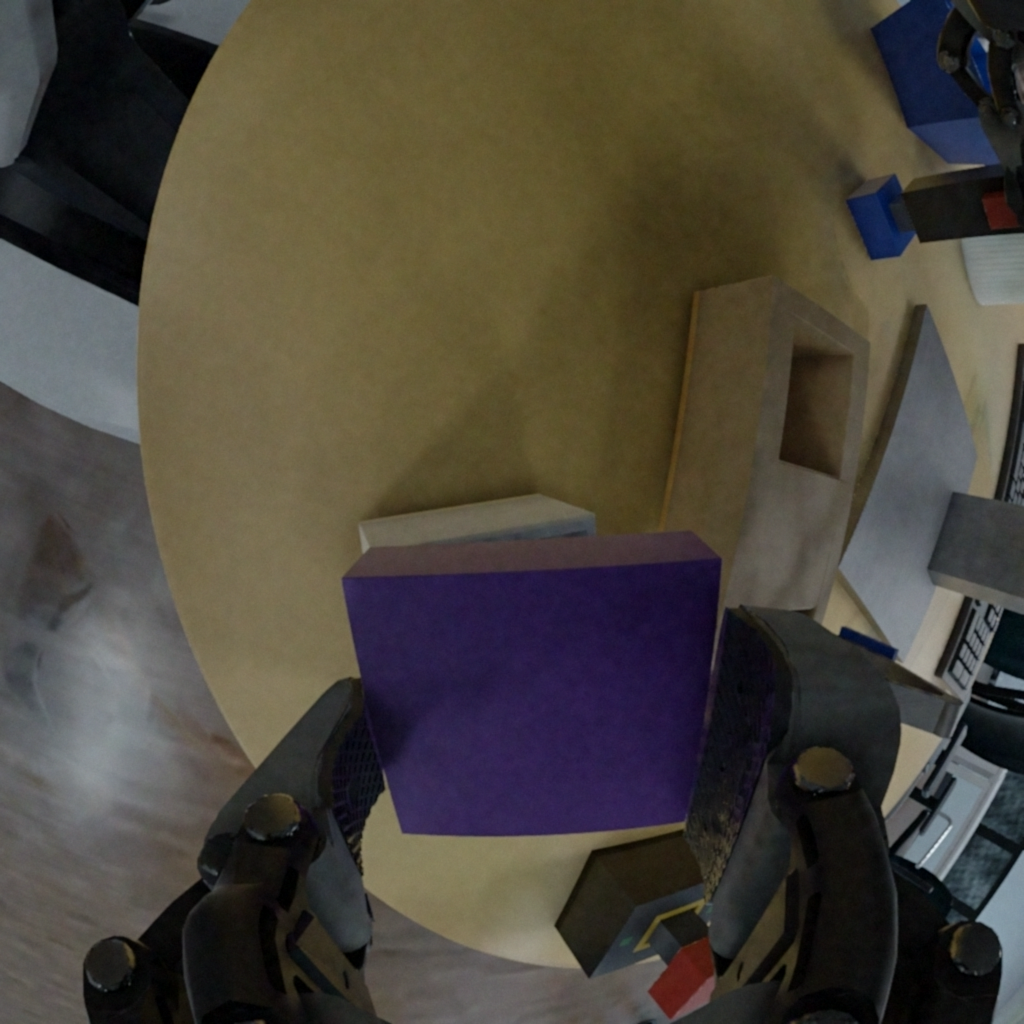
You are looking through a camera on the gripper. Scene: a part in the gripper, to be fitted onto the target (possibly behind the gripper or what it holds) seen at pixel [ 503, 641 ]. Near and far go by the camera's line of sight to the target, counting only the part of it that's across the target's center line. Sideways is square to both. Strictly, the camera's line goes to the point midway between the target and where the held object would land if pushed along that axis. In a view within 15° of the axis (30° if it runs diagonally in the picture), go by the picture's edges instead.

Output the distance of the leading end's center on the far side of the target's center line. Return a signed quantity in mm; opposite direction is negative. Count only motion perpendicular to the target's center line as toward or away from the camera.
0.0
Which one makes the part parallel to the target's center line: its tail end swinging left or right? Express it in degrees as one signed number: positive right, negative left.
20.8
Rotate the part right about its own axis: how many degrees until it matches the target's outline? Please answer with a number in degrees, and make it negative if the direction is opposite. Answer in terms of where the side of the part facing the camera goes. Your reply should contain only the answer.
-0.5
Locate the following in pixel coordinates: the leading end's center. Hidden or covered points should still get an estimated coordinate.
[537, 681]
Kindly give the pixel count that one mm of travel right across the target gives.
3.9
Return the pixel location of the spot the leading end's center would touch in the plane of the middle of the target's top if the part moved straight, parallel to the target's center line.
[502, 642]
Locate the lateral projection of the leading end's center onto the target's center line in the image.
[539, 679]
